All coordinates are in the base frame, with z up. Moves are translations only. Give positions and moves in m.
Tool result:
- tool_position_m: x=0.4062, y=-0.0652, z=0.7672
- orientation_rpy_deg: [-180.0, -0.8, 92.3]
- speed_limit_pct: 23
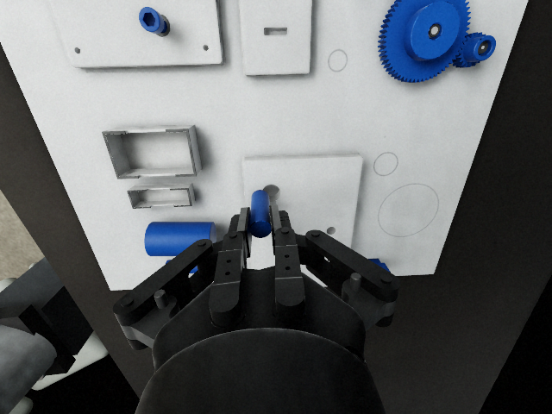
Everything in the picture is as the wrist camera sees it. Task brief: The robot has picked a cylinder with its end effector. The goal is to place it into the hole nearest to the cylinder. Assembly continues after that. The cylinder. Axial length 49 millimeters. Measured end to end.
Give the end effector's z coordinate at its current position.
0.7672
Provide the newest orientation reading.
[-180.0, -0.8, 92.3]
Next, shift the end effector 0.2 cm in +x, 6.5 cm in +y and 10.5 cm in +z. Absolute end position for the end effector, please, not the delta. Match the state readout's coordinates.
x=0.4082, y=-0.0002, z=0.8722
